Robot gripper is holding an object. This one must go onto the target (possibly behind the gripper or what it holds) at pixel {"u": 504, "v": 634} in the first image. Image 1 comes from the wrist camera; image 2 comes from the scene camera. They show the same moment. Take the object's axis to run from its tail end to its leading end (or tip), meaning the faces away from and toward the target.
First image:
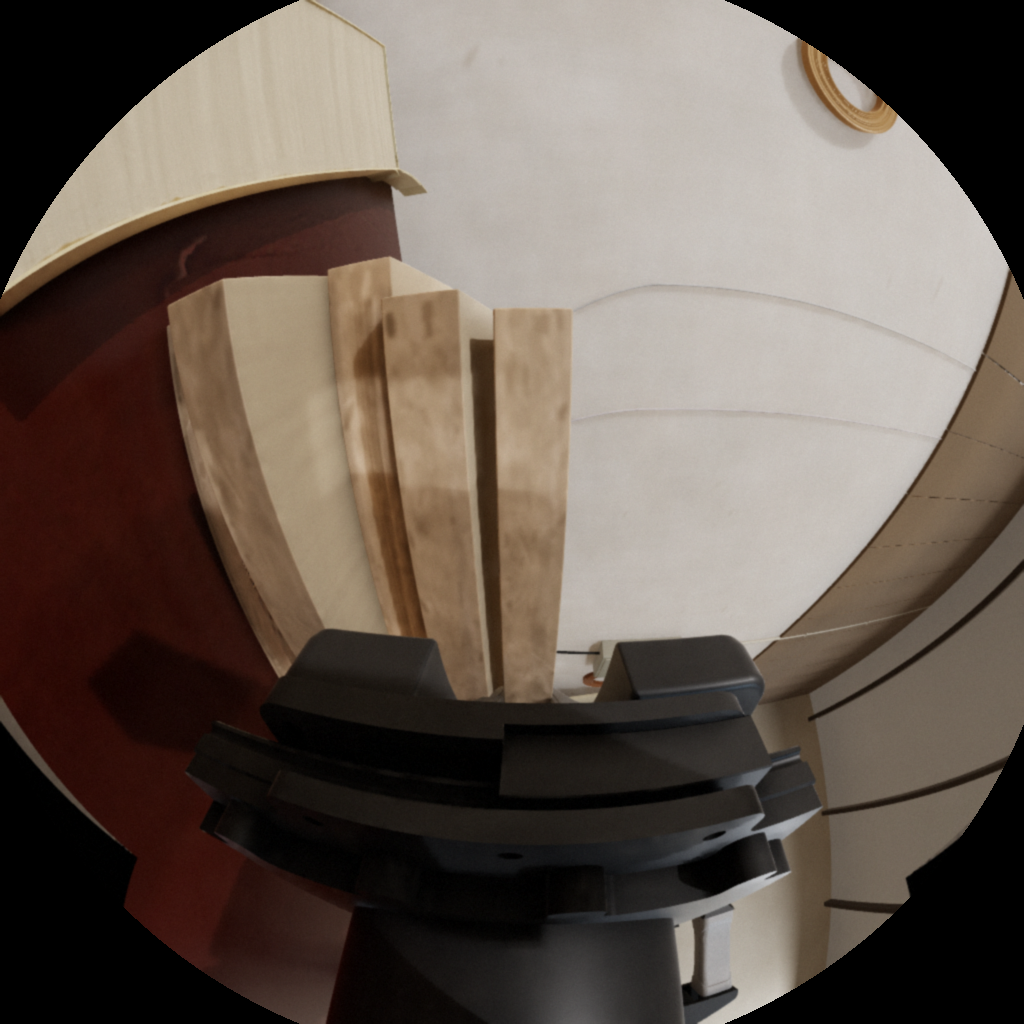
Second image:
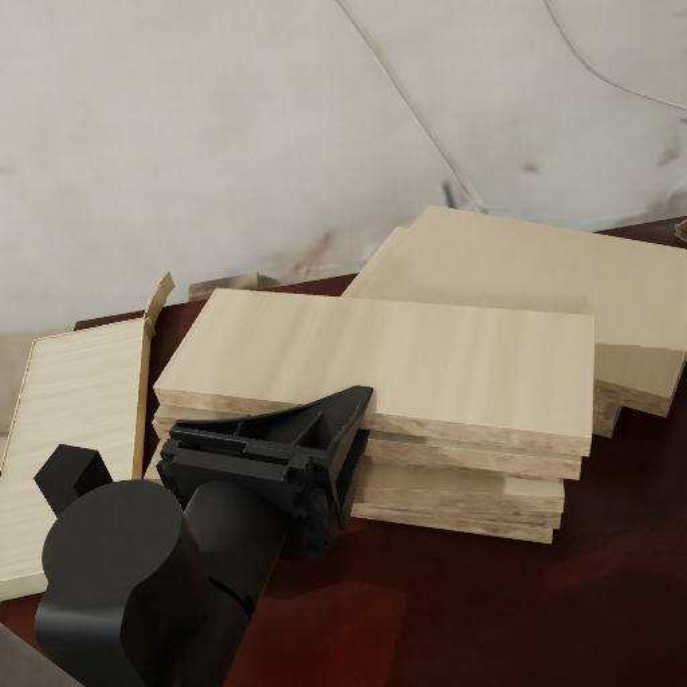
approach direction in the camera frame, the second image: [0.13, 0.75, 0.65]
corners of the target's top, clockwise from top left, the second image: (213, 314), (585, 338), (582, 462), (152, 415)

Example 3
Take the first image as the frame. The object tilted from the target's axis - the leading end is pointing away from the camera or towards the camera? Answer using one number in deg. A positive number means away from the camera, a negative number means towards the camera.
-1
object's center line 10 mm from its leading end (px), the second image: (375, 358)

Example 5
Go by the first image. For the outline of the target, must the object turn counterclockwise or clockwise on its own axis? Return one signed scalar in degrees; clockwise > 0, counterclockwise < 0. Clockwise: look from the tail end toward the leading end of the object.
-1
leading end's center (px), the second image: (376, 369)
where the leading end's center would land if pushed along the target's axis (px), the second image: (377, 373)
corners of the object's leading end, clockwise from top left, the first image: (492, 308), (517, 328), (518, 708), (509, 831)
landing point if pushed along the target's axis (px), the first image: (505, 635)
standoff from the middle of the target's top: 0.4 cm
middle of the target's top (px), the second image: (369, 377)
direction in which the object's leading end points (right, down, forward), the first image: [-1.00, -0.02, 0.06]
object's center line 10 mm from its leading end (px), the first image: (534, 636)
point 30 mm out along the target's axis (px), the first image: (568, 635)
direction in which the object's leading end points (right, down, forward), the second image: [0.12, 0.75, 0.65]
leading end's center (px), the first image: (513, 635)

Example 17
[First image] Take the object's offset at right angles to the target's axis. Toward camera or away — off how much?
6 mm away from the camera.

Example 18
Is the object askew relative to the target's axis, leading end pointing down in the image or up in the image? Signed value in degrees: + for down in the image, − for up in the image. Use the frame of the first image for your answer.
-1

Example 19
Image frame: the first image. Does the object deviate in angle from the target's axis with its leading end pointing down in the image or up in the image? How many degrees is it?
1° up

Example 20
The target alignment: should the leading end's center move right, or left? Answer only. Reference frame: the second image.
left
